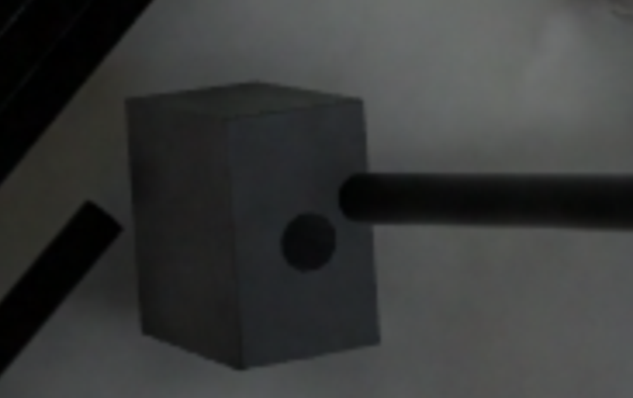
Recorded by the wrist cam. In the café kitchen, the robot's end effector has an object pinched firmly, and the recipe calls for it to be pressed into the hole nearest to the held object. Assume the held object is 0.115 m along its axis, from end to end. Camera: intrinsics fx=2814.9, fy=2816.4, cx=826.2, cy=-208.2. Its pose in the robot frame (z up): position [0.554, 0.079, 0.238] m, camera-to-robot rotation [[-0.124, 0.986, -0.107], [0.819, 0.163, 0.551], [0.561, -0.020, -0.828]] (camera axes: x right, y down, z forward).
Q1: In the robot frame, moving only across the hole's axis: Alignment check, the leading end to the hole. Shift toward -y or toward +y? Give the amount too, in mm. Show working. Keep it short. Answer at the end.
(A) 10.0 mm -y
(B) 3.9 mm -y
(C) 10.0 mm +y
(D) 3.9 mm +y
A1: Move toward the bottom of the picture ≈ 4.5 mm, along [0.99, -0.15, 0.00]
Move away from the viewer ≈ -3.3 mm, along [0.15, 0.99, 0.00]
y: 4.5 × -0.15 + -3.3 × 0.99 = -3.9 mm
So: B
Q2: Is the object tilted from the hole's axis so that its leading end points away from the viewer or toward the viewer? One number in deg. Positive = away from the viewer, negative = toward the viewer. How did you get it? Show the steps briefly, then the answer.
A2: If it were straight, the object would be seen about 26° from end-on
It's seen about 27° from end-on
Its tail end leans 27 - 26 = 1° away from the viewer, so its leading end points toward the viewer
So: -1
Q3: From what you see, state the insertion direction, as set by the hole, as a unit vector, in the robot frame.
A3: [0.00, 0.00, -1.00]
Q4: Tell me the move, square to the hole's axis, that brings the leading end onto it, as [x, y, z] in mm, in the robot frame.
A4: [4.0, -4.0, 0.0]
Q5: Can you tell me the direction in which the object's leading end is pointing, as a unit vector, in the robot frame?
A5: [0.09, -0.03, -1.00]
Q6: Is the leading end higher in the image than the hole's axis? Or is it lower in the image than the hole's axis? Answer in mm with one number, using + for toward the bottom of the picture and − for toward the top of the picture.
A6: -4.5
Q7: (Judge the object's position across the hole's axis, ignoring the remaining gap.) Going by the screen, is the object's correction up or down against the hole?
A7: The correction is down on the screen.
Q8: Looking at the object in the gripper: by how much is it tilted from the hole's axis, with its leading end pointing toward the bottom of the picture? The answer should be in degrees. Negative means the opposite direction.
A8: +6
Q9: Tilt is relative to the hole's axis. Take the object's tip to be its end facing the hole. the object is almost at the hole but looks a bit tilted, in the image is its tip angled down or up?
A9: its tip is angled down.
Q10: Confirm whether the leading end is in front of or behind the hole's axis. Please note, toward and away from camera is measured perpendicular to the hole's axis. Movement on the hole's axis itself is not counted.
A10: behind
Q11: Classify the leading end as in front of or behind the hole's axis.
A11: behind
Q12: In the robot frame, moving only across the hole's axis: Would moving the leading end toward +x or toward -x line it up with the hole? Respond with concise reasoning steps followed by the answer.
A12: Move toward the bottom of the picture ≈ 4.5 mm, along [0.99, -0.15, 0.00]
Move away from the viewer ≈ -3.3 mm, along [0.15, 0.99, 0.00]
x: 4.5 × 0.99 + -3.3 × 0.15 = 4.0 mm
So: +x
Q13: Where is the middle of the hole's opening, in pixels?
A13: (308, 242)
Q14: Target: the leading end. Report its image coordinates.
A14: (361, 198)
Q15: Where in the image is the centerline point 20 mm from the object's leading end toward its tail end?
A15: (480, 200)
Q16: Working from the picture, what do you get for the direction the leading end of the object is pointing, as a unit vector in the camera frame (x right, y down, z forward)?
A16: [-0.59, 0.11, 0.80]
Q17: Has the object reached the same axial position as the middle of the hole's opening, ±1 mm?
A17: yes
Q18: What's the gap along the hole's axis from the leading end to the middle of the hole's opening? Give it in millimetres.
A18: 0.3 mm
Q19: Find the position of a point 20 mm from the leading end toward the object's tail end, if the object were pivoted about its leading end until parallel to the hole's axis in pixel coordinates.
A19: (471, 223)
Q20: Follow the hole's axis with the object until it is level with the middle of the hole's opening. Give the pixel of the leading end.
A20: (359, 197)
